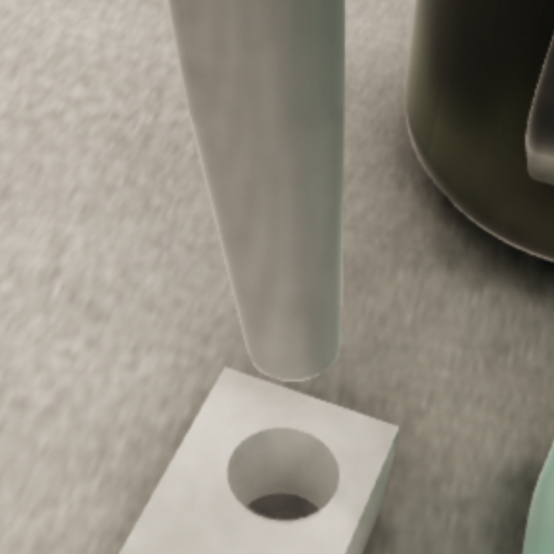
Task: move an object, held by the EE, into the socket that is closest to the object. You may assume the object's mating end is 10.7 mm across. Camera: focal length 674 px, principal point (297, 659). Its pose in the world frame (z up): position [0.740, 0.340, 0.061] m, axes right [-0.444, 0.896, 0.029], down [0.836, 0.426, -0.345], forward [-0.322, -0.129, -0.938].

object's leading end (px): (295, 360)
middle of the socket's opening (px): (283, 472)
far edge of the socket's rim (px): (284, 426)
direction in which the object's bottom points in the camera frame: [0.08, 0.51, 0.86]
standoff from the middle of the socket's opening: 15 mm
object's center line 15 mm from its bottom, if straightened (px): (300, 218)
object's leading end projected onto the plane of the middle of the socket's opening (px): (292, 451)
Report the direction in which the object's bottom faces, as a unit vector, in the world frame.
[0.11, 0.18, -0.98]
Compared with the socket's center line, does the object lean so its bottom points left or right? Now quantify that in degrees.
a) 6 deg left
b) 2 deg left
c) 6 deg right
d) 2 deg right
c
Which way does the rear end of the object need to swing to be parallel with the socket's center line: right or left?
right
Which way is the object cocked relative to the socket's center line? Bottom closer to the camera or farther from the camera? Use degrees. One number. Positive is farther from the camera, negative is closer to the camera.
-10
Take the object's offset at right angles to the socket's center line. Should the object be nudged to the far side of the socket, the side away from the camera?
No
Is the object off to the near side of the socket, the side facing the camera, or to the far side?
far
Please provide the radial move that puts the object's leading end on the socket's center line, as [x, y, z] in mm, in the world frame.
[3.2, 0.4, 0.0]
